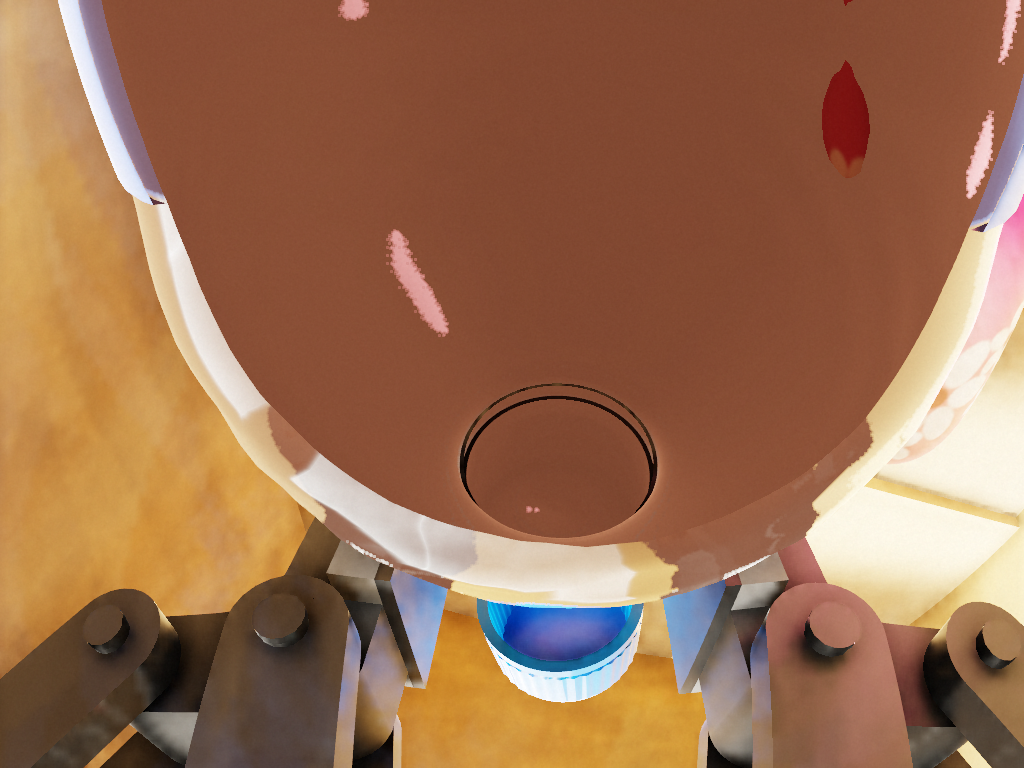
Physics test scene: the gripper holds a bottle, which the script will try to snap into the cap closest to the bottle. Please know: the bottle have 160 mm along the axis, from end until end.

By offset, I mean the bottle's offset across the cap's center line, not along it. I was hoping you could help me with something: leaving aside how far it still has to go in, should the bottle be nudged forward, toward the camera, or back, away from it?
forward
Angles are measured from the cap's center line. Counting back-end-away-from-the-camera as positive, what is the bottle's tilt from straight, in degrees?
-12 degrees
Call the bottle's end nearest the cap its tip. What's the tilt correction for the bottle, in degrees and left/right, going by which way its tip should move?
5° right
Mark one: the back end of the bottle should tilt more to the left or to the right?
left
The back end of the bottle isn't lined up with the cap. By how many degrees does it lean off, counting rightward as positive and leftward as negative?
+5°
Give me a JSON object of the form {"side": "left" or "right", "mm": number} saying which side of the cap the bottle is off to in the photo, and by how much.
{"side": "right", "mm": 0.7}
